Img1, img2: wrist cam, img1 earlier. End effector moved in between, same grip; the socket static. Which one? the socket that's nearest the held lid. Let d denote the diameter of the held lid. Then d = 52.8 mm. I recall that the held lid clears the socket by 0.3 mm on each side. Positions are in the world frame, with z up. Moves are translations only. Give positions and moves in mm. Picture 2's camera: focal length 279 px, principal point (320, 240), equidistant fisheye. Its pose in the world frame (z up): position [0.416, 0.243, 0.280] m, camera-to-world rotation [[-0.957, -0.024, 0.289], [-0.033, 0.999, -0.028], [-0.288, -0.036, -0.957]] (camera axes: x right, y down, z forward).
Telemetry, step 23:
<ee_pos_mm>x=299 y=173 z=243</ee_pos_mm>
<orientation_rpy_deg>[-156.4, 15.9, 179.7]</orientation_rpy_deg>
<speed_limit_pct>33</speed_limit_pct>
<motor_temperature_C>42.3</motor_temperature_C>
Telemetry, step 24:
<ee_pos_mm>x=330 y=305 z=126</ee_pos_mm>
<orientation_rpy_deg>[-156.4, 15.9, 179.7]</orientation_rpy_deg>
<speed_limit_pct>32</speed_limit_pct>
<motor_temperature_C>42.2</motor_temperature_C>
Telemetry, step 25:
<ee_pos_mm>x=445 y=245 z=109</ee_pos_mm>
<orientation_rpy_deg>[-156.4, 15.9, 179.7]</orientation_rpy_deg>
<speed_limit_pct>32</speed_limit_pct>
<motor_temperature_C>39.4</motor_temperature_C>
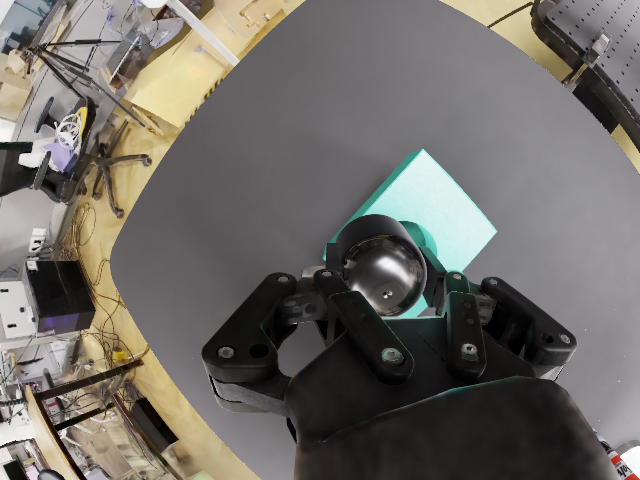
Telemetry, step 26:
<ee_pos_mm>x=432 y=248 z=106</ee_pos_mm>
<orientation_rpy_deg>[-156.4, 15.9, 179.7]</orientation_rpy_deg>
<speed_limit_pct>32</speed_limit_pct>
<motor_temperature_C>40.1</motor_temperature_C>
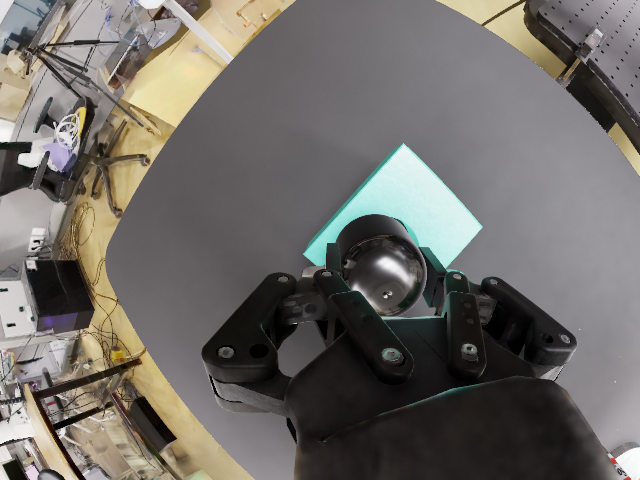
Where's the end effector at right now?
x=432 y=248 z=106
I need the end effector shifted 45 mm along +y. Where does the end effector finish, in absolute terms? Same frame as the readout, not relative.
x=432 y=293 z=106
